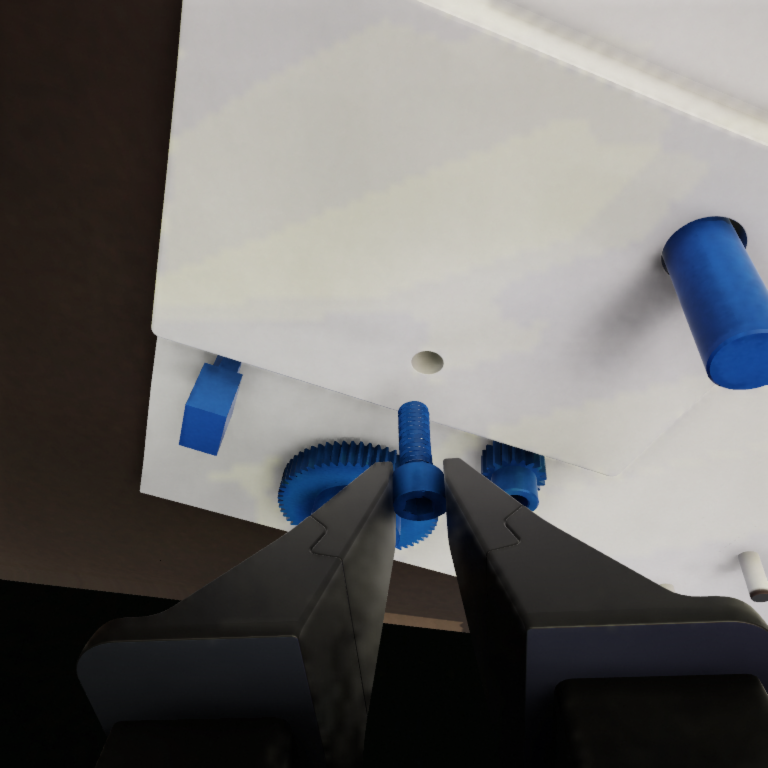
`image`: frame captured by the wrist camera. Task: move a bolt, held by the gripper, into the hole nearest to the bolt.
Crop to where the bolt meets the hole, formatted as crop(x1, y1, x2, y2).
crop(260, 290, 530, 560)
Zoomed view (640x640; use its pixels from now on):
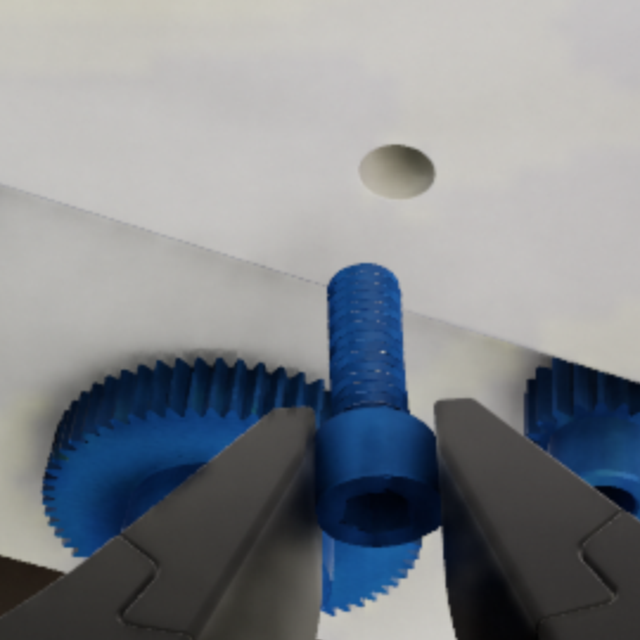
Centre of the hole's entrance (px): [396, 173]
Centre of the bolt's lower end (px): [363, 287]
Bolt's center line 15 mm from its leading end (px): [371, 402]
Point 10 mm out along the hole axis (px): [391, 234]
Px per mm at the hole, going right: 8.5
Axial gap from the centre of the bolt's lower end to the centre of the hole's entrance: 0.0216 m
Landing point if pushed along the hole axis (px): [377, 149]
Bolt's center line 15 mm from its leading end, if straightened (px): [353, 400]
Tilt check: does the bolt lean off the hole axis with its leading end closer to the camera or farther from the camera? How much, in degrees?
0 degrees
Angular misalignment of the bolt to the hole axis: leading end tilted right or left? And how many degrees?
7 degrees left
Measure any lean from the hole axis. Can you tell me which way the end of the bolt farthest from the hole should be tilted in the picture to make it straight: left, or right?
Left
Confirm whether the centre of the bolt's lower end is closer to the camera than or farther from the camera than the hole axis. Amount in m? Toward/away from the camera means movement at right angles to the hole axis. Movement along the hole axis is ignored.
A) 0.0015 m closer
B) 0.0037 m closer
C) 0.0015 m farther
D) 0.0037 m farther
B
